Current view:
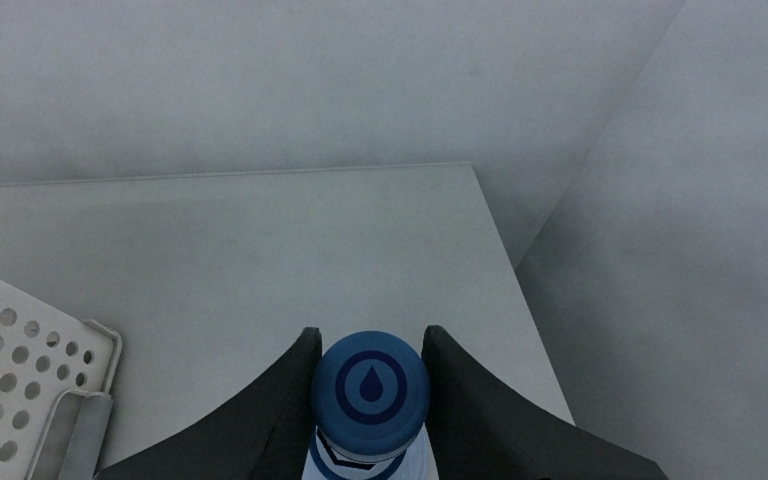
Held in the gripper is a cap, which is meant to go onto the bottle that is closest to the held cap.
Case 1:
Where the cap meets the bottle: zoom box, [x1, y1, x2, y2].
[280, 250, 510, 480]
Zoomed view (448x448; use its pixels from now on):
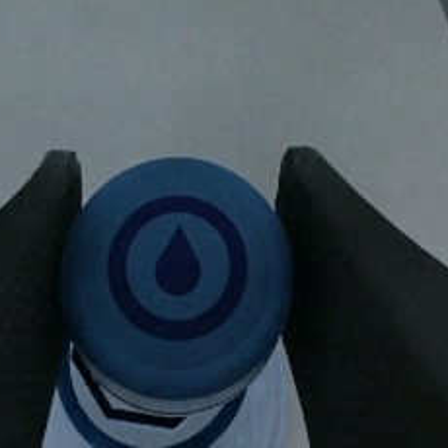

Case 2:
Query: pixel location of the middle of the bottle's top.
(153,333)

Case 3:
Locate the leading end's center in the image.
(175,290)

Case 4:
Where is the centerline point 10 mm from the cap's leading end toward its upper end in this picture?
(177,271)

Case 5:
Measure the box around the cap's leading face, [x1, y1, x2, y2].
[66, 185, 283, 417]

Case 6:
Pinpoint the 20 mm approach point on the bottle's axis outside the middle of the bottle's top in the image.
(153,302)

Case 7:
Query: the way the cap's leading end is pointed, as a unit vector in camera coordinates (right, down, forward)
[-0.05, 0.61, 0.79]

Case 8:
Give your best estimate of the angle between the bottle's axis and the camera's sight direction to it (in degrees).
10

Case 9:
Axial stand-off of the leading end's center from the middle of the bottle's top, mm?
Can't tell exactly from nearly end-on: roughly 2 to 16 mm. A look from the side would settle it.

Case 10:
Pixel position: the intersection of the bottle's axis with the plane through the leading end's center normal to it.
(153,317)

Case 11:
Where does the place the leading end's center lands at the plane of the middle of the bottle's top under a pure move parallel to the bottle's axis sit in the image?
(174,307)

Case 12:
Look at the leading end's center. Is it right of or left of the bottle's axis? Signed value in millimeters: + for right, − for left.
3.1

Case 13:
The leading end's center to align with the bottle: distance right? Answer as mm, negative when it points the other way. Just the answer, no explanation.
-3.1

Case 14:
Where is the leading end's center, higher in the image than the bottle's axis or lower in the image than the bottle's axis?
higher

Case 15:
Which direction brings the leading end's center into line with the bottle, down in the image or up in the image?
down
